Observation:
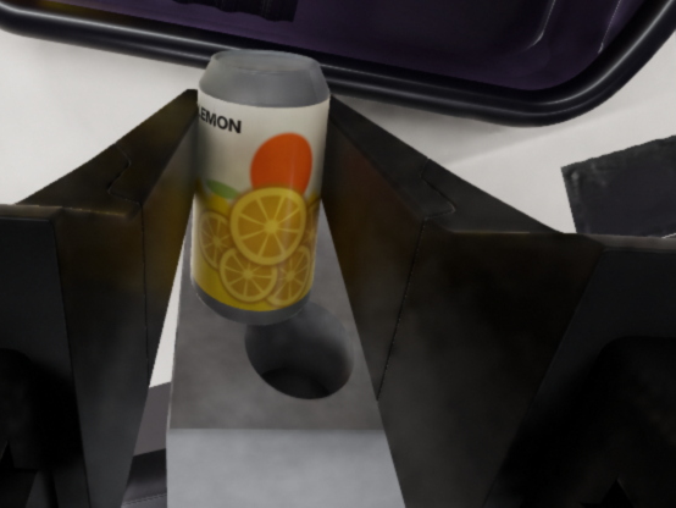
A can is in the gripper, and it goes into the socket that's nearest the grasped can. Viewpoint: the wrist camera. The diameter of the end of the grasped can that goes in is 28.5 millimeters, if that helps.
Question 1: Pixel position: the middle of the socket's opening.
(298, 342)
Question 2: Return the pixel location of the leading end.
(250, 280)
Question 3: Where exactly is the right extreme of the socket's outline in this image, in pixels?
(354, 352)
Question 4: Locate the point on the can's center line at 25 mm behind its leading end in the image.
(257, 179)
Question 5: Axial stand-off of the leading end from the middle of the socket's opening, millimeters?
28.5 mm
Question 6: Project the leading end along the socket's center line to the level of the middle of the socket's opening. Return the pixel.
(246, 373)
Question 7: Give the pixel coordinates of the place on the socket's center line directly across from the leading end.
(305, 254)
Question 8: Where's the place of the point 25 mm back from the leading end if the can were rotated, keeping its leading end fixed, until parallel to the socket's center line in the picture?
(254, 186)
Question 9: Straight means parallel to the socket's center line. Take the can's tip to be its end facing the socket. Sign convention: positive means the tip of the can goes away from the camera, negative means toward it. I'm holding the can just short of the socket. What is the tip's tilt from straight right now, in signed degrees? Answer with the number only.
-6.7
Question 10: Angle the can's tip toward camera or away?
away
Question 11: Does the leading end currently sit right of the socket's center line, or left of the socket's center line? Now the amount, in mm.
12.8 mm left
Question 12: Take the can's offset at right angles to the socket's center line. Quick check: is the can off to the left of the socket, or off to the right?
It's off to the left.
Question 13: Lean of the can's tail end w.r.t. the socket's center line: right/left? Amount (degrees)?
0.5° right
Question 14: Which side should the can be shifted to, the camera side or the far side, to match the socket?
The far side, 11.1 mm.
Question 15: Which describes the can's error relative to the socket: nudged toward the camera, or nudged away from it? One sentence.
It's nudged toward the camera.
